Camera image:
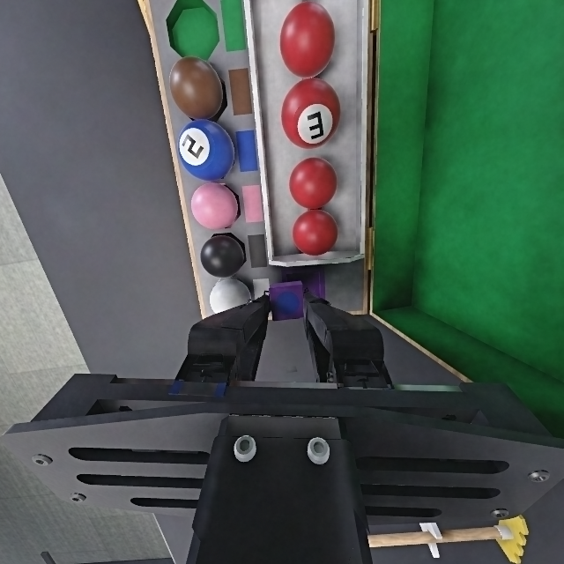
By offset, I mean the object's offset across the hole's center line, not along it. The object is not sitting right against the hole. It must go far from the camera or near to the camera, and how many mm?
Near to the camera, by 2.4 mm.
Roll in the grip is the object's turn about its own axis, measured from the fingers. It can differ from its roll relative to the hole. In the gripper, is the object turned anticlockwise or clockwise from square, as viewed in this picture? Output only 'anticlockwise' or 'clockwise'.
anticlockwise
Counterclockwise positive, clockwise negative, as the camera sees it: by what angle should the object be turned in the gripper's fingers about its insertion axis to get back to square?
-7°
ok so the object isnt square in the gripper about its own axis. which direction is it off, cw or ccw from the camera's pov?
ccw
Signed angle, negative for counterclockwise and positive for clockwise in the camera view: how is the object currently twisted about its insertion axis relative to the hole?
-3°
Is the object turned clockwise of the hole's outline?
No.
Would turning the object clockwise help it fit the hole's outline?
Yes.
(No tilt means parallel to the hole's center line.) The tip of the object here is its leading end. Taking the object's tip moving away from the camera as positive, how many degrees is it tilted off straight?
10°
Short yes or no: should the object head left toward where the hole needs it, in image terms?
No
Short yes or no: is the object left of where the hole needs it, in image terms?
Yes
